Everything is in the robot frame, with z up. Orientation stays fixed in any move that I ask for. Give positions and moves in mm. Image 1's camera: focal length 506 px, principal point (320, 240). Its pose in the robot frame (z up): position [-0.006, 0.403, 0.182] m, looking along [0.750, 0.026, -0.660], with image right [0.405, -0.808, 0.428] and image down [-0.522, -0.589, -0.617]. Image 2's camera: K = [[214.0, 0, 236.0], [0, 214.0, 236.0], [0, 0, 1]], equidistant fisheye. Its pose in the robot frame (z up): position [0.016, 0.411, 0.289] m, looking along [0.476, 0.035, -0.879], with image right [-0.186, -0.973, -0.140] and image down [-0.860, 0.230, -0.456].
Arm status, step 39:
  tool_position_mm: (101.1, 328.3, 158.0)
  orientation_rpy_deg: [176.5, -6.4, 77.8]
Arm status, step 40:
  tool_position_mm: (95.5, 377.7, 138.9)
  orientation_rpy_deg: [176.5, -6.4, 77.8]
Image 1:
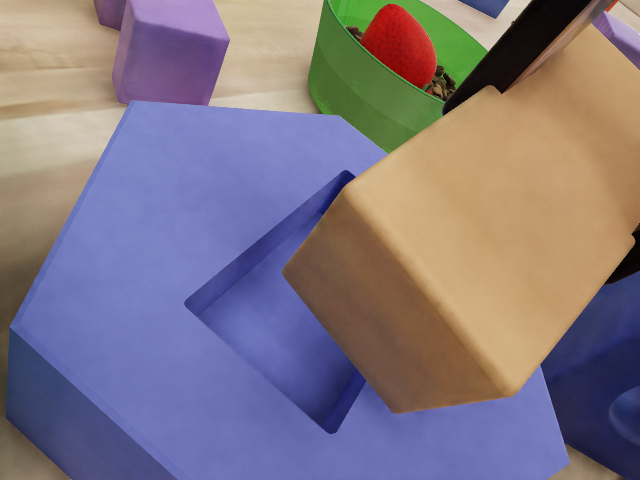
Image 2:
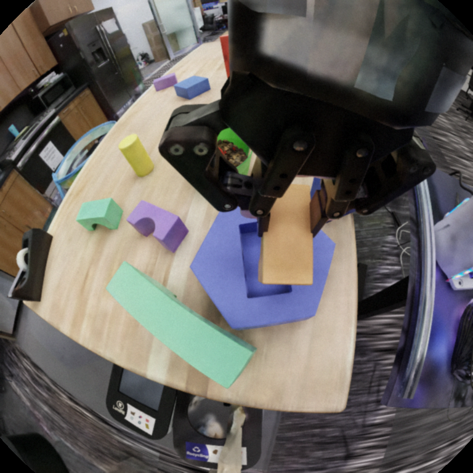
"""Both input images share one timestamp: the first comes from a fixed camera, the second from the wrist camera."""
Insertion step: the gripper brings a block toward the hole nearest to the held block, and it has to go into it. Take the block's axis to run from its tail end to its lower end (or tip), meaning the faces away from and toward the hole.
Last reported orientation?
[176.5, -6.4, 77.8]
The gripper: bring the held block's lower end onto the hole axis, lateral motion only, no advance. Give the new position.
(94.0, 393.5, 138.9)
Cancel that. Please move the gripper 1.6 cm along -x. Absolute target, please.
(79.5, 377.7, 138.9)
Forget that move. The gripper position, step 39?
(101.1, 328.3, 158.0)
